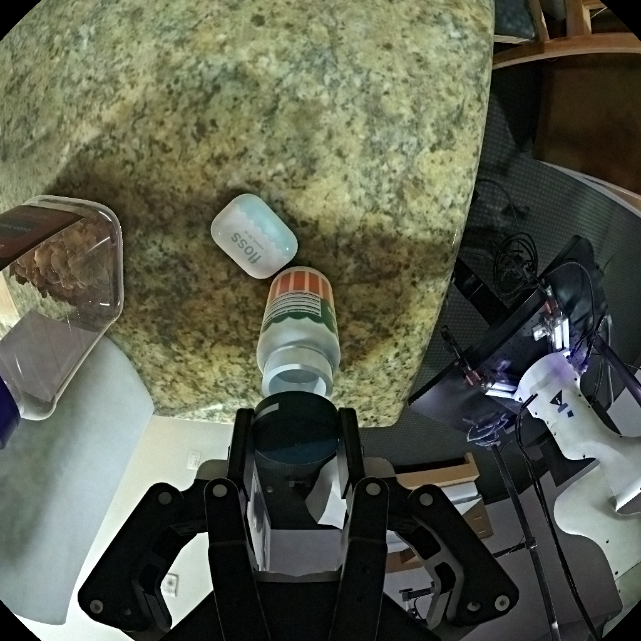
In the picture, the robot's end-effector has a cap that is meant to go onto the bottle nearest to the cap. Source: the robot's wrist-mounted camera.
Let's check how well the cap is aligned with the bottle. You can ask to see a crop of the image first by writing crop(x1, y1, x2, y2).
crop(190, 310, 360, 480)
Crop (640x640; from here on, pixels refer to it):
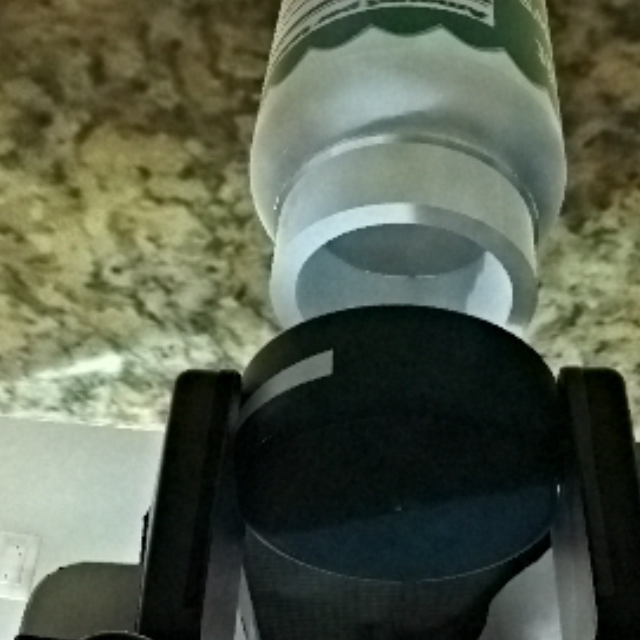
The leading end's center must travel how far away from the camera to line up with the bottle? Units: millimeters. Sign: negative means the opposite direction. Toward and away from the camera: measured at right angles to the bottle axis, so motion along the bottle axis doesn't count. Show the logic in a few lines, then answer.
Leading end at (398, 411), bottle at (403, 300)
Gap along the axis ≈ 22.9 mm
Pushed straight on, it lands at (400, 278)
Its miss has a component of 21.8 px toward the camera
Scale that way ≈ 4.7 px/mm
Offset = 21.8 / 4.7 = 4.6 mm
Answer: 4.6
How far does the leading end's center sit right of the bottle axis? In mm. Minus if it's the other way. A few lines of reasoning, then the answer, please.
Leading end at (398, 411), bottle at (403, 300)
Gap along the axis ≈ 22.9 mm
Pushed straight on, it lands at (400, 278)
Its miss has a component of 3.1 px left
Scale that way ≈ 7.11 px/mm
Offset = 3.1 / 7.11 = 0.4 mm
Answer: -0.4
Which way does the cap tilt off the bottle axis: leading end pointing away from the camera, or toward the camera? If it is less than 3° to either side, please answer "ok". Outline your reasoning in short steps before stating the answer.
If it were straight, the cap would be seen about 54° from end-on
It's seen about 52° from end-on
Its back end leans 54 - 52 = 2° toward the camera, so its leading end points away from the camera
Answer: ok
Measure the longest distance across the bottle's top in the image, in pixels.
267
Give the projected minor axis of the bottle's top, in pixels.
175
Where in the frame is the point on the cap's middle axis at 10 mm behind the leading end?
(398, 475)
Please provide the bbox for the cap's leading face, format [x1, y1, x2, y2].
[236, 301, 559, 498]
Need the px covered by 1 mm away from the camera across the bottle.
4.6
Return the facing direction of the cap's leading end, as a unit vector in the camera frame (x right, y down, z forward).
[-0.06, -0.54, 0.84]
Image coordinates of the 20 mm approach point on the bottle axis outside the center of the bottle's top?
(401, 413)
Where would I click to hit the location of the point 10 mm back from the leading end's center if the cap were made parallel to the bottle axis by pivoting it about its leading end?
(397, 477)
